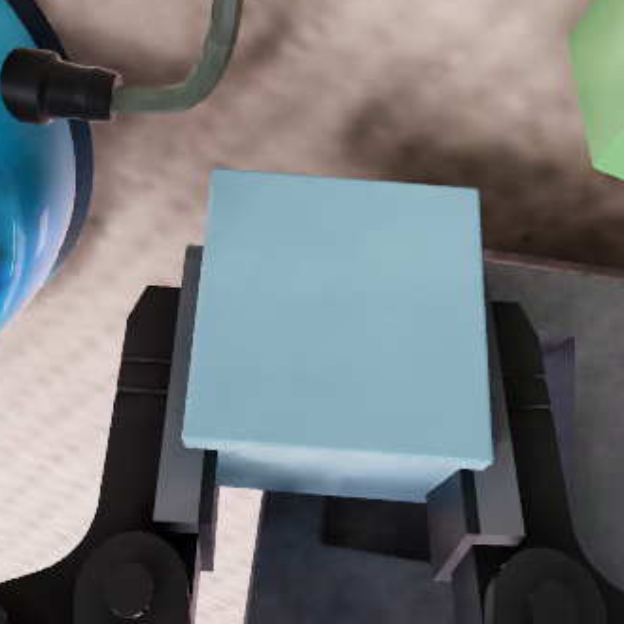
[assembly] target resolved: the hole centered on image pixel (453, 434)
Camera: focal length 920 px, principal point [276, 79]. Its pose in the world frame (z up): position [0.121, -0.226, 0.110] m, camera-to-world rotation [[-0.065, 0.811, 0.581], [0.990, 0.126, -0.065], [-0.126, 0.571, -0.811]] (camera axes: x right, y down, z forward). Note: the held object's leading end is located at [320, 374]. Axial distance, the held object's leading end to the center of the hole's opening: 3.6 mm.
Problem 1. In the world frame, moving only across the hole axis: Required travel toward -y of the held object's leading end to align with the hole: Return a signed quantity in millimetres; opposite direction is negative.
-21.6
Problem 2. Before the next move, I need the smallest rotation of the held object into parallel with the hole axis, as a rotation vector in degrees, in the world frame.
[1, 3, 1]
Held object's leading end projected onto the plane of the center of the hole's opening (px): [319, 379]
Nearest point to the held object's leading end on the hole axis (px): [457, 431]
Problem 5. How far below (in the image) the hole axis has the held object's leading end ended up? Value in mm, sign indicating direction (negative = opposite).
-8.2
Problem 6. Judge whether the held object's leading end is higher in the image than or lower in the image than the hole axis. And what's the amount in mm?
8.2 mm higher
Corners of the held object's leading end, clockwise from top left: [218, 260], [431, 277], [435, 504], [195, 485]
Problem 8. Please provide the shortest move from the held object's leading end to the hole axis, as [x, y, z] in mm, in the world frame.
[2.6, 21.6, 4.5]
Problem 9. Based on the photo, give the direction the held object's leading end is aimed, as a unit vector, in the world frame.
[0.92, -0.04, -0.40]
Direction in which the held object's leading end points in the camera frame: [-0.05, 0.51, 0.86]
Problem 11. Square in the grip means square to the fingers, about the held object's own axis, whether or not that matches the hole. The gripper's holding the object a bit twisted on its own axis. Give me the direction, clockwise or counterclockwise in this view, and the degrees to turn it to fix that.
Counterclockwise, 2°
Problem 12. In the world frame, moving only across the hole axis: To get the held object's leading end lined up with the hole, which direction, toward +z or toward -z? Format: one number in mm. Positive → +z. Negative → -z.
+4.5
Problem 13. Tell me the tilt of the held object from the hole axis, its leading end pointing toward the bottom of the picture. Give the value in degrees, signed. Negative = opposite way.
+3
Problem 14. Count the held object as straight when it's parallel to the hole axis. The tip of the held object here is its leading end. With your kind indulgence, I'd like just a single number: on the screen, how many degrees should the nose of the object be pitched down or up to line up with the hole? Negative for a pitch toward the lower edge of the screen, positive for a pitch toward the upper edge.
+3°
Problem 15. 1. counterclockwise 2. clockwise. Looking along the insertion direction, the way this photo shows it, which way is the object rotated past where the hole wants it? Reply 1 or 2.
1
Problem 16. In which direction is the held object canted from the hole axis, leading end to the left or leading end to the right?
Left
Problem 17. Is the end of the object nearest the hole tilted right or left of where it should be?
left
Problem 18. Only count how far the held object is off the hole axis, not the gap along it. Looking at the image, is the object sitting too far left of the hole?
Yes
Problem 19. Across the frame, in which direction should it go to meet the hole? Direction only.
right
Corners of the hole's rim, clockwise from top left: [347, 300], [575, 336], [574, 587], [318, 543]
